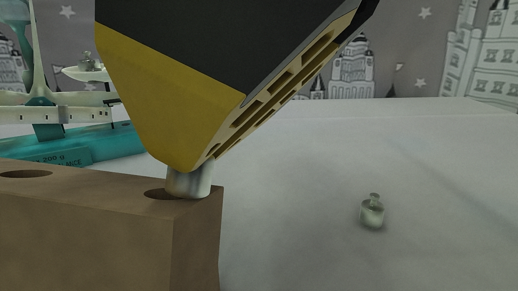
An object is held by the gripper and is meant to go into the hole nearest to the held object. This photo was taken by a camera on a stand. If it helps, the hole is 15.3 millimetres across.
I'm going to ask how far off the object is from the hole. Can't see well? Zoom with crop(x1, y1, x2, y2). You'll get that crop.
crop(110, 110, 260, 260)
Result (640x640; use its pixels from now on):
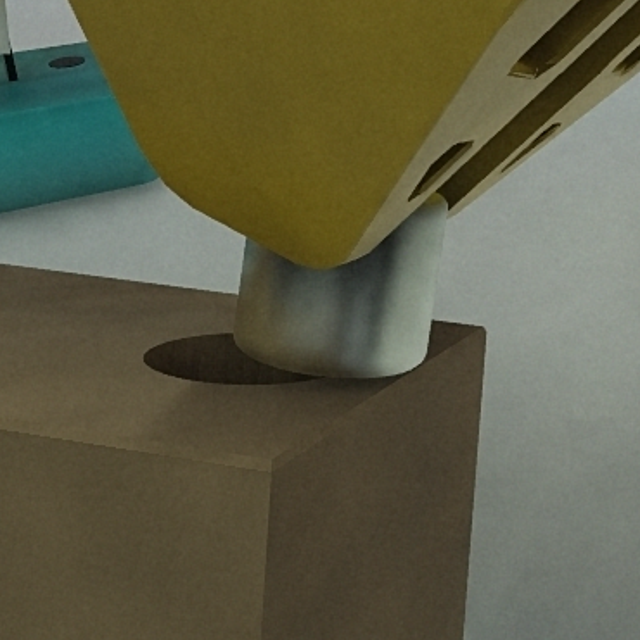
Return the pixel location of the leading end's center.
(330, 350)
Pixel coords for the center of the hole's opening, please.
(251, 356)
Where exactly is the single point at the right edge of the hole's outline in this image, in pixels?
(354, 358)
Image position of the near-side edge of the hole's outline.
(245, 384)
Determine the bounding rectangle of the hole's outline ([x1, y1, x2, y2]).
[143, 333, 353, 384]
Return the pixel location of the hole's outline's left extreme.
(143, 355)
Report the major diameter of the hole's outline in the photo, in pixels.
210
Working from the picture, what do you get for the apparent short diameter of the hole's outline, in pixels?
52
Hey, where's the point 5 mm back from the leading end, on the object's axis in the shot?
(339, 288)
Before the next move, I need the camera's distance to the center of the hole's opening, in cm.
10.0 cm
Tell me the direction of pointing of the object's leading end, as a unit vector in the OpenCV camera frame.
[-0.16, 0.98, 0.10]
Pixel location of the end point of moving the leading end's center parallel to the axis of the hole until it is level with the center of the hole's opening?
(329, 359)
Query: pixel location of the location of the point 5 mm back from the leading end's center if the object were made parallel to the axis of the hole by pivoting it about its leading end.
(334, 287)
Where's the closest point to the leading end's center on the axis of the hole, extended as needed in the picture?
(251, 347)
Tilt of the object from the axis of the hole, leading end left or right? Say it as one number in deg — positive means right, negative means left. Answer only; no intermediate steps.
-4
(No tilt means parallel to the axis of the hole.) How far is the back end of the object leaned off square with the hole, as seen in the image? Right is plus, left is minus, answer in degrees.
4°
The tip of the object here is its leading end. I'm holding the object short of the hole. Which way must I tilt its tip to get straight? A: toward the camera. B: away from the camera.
A
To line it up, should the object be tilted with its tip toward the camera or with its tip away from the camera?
Tilt it 2° with its tip toward the camera.
